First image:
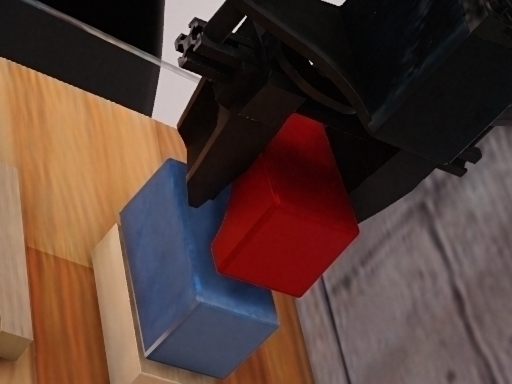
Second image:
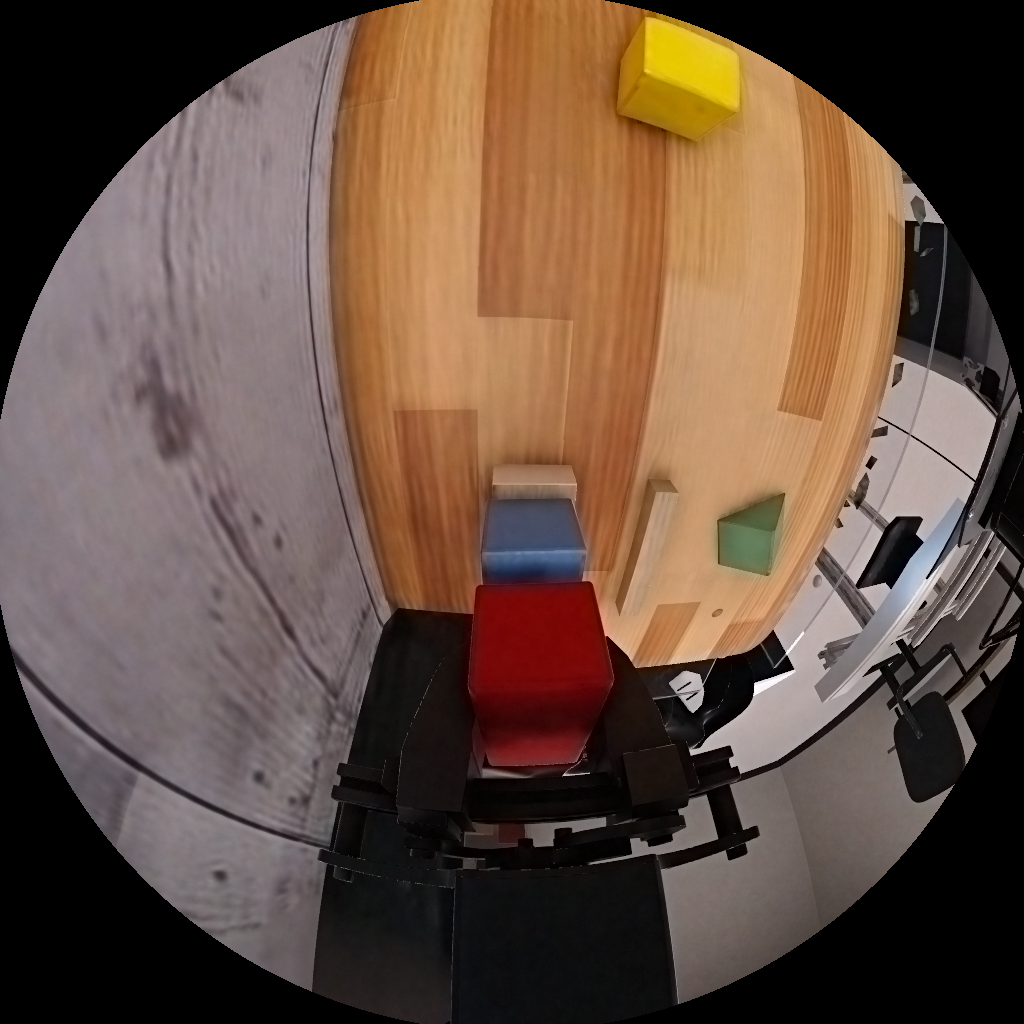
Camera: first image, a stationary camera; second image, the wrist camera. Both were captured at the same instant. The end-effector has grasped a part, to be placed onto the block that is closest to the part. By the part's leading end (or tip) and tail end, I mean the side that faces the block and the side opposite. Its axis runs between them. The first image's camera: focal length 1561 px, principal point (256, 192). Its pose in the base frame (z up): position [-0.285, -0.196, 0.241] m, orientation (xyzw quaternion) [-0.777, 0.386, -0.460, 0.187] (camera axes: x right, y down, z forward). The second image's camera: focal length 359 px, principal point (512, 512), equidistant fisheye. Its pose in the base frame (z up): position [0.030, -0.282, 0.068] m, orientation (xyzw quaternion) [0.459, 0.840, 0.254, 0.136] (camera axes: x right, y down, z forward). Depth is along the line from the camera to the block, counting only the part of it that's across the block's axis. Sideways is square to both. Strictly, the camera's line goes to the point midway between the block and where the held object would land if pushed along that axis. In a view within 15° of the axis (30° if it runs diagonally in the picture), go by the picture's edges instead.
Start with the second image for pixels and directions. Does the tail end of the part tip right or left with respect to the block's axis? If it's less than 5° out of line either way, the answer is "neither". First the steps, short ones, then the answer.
Leading end at (532, 648)
20 mm back along its center line: (535, 705)
If it were straight, that would be at (534, 705)
The difference has a component of 0.3 px right
At about 3.61 px/mm, that's 0.3 / 3.61 = 0.1 mm
Its tail end leans asin(0.1 / 20) = 0° that way
Answer: neither

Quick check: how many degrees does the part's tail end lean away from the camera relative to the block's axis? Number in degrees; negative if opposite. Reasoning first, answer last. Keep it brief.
If it were straight, the part would be seen about 55° from end-on
It's seen about 56° from end-on
Its tail end leans 56 - 55 = 1° away from the camera, so its leading end points towards the camera
Answer: 1

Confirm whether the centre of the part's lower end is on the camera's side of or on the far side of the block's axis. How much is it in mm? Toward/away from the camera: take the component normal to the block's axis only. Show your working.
The second image: leading end at (532, 648), block at (530, 620)
The first image: leading end at (237, 211), block at (224, 238)
Let g be the gap along the axis, d the offset away from the second image's camera, and s the offset to the right in the second image
s ≈ 0.1 mm
In the second image it looks 8.8 mm out along the axis: 0.78 g + 0.63 d = 8.8
In the first image it looks -2.5 mm across the axis (right is positive): -0.66 d - 0.75 s = -2.5
Solving: g = 8.3 mm, d = 3.7 mm
Answer: far side, 3.7 mm
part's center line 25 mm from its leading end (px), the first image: (286, 154)
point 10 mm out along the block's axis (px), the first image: (243, 216)
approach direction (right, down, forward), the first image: [-0.57, 0.65, 0.51]
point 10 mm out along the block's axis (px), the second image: (531, 646)
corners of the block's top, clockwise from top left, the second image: (476, 549), (589, 548), (567, 667), (488, 669)
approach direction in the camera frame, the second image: [0.00, -0.55, 0.83]
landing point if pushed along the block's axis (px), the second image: (531, 628)
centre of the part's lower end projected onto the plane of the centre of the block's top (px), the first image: (221, 229)
